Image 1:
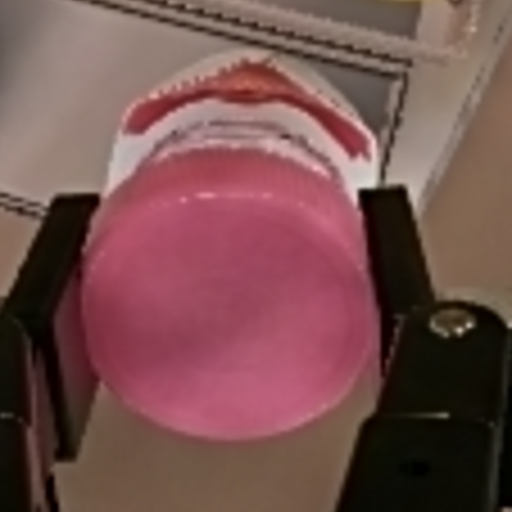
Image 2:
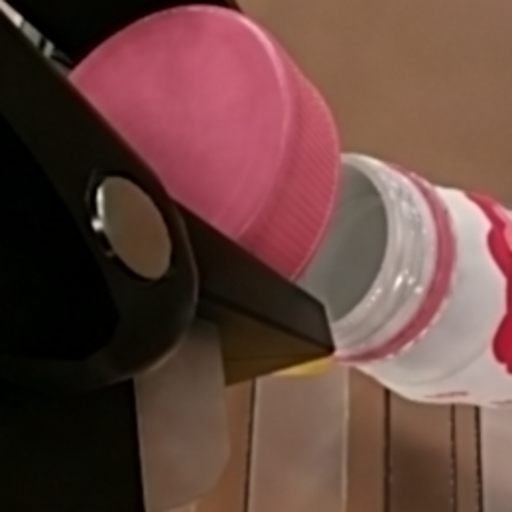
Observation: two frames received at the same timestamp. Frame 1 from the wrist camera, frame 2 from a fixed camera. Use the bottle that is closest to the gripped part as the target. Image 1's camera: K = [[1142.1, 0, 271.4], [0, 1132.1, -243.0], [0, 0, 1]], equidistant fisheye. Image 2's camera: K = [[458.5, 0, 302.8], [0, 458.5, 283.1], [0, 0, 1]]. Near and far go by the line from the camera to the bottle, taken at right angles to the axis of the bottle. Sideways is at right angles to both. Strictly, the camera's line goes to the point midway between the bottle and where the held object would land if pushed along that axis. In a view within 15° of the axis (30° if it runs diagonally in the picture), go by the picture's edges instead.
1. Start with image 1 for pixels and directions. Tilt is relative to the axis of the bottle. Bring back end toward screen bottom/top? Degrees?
Toward screen top, 16°

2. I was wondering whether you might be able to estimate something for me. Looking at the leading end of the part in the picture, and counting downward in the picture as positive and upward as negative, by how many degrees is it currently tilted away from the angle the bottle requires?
-16°

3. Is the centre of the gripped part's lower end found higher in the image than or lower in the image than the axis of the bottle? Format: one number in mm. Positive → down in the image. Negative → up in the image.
0.4
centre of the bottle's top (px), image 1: (232, 247)
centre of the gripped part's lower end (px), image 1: (229, 282)
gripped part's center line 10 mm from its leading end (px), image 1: (226, 316)
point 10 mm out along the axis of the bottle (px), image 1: (230, 258)
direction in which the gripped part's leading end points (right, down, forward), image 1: [0.01, -0.01, 1.00]
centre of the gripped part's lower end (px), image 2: (196, 192)
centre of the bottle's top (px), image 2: (311, 244)
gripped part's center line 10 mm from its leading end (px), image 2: (145, 155)
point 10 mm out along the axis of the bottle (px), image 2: (274, 228)
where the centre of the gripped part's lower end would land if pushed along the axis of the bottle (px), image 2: (312, 241)
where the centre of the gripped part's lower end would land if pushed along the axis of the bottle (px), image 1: (235, 250)
